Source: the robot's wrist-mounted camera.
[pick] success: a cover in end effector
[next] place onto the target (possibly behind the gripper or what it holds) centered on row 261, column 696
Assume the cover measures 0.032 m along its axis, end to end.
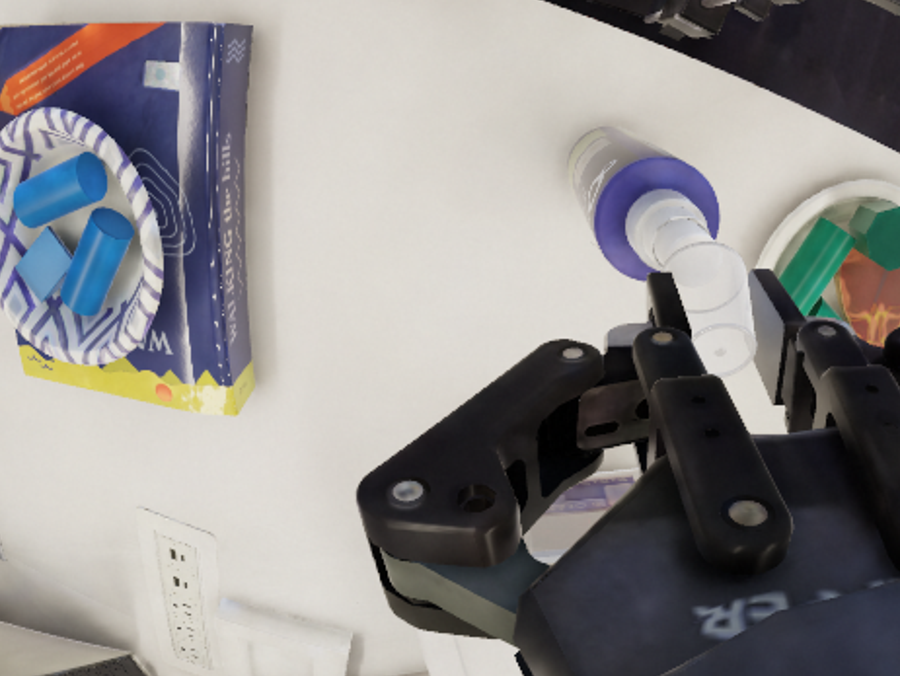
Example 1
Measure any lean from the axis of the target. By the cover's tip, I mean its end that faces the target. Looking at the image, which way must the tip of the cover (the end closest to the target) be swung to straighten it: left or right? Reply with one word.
left
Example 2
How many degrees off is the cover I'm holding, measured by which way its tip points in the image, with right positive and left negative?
6°
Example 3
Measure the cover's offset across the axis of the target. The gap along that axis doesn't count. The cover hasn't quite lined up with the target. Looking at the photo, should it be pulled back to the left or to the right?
It should be pulled back to the right.
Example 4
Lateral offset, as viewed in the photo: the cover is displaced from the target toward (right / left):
Left
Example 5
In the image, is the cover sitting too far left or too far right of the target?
Left
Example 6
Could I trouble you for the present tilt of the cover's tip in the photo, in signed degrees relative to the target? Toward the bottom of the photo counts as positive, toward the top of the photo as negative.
-18°
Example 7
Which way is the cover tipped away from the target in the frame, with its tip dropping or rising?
rising
